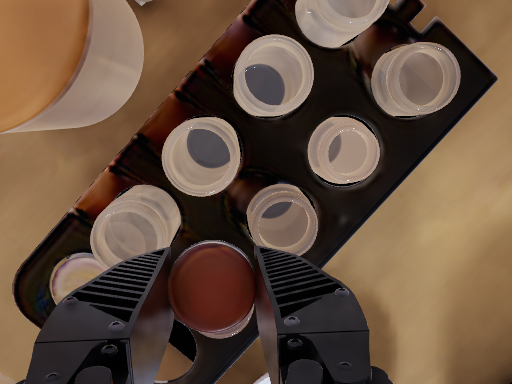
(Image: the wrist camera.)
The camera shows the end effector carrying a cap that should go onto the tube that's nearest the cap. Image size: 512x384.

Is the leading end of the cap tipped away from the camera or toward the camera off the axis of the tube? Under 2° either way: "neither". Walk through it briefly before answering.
Leading end at [213, 283]
10 mm back along its center line: [212, 286]
If it were straight, that would be at [211, 292]
The difference has a component of 5.7 px toward the camera
At about 2.85 px/mm, that's 5.7 / 2.85 = 2.0 mm
Its rear end leans asin(2.0 / 10) = 12° that way, so its leading end points away from the camera
=> Away
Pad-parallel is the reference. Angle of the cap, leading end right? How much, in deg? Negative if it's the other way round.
-1
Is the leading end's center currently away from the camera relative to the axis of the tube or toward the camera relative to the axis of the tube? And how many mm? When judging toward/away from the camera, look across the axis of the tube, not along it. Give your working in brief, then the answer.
Leading end at [213, 283], tube at [219, 307]
Gap along the axis ≈ 13.6 mm
Pushed straight on, it lands at [214, 272]
Its miss has a component of 34.9 px toward the camera
Scale that way ≈ 2.51 px/mm
Offset = 34.9 / 2.51 = 13.9 mm
=> Toward, 13.9 mm
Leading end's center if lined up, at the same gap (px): [218, 320]
